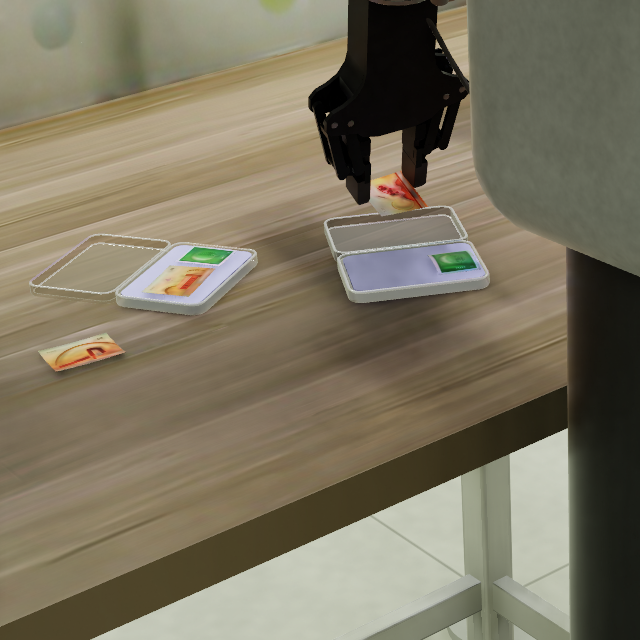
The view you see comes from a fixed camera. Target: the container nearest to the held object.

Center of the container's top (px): [403, 247]
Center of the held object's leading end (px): [391, 195]
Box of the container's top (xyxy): [321, 204, 492, 295]
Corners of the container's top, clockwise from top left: [321, 219], [450, 204], [492, 278], [349, 295]
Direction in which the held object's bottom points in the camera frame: [0.05, 0.79, 0.62]
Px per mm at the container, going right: 1.7
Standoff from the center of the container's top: 0.028 m
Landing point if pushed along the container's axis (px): [394, 239]
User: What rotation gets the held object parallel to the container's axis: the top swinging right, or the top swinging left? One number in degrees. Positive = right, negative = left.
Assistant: -1
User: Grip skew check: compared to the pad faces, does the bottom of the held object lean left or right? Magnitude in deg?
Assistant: Hard to tell from this view: somewhere between 43 deg left and 30 deg right. I'd look again from closer, or from another side.
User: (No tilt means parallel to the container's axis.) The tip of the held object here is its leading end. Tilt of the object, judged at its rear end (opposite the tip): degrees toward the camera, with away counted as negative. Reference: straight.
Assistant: 13°
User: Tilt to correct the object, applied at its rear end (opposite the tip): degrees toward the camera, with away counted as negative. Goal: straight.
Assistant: -13°
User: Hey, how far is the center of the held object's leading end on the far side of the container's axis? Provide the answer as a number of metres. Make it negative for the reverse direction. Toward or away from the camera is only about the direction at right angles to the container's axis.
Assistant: 0.013
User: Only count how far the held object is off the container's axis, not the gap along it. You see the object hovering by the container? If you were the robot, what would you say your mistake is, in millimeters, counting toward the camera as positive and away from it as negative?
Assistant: -13 mm
